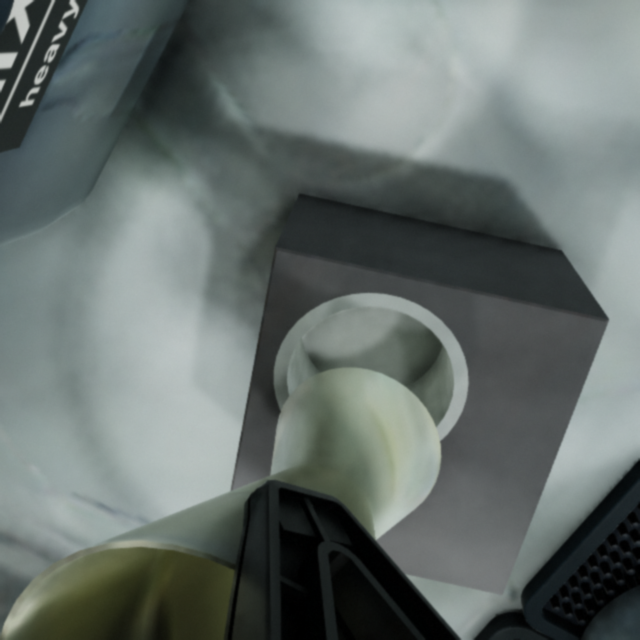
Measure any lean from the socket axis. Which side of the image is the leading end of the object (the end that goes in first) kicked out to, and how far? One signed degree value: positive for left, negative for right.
-12°
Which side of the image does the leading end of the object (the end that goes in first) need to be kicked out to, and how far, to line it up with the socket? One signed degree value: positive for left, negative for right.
12°
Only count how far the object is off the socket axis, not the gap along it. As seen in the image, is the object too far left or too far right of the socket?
Too far left
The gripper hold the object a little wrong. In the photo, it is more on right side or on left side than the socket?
Left side
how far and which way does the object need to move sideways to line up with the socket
2.7 mm right
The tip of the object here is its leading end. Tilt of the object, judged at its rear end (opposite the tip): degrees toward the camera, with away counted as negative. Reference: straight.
7°
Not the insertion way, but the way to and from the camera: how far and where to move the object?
5.6 mm closer to the camera
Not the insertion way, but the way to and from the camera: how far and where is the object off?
5.6 mm too far from the camera
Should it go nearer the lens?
Yes
